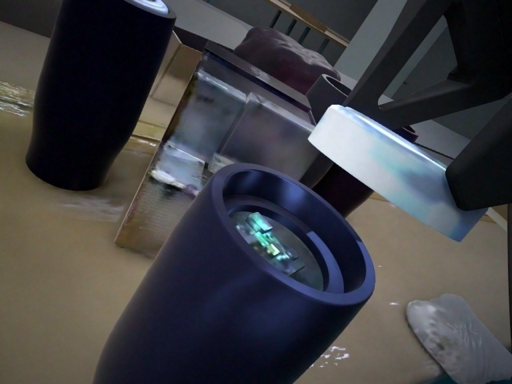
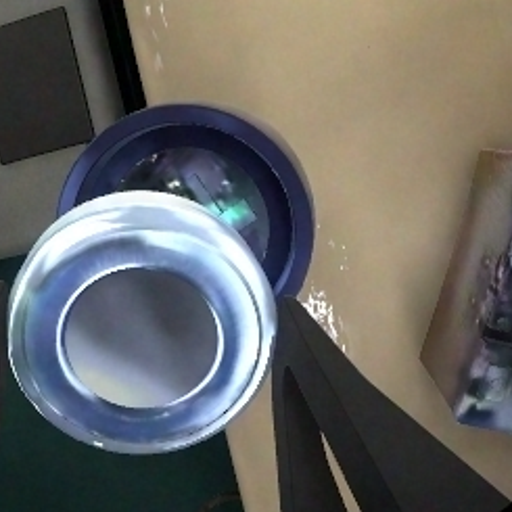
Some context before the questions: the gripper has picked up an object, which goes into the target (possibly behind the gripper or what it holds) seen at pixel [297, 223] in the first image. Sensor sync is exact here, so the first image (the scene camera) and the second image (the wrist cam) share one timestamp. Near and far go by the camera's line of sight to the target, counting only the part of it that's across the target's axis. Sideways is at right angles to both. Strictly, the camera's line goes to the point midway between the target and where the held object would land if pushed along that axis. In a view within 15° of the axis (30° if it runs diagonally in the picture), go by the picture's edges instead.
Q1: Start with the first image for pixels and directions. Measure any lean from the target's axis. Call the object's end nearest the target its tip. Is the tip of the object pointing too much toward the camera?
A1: Yes
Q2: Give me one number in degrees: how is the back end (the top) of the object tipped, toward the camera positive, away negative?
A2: -12°
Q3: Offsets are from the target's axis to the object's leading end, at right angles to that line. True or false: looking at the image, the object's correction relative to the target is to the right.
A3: False
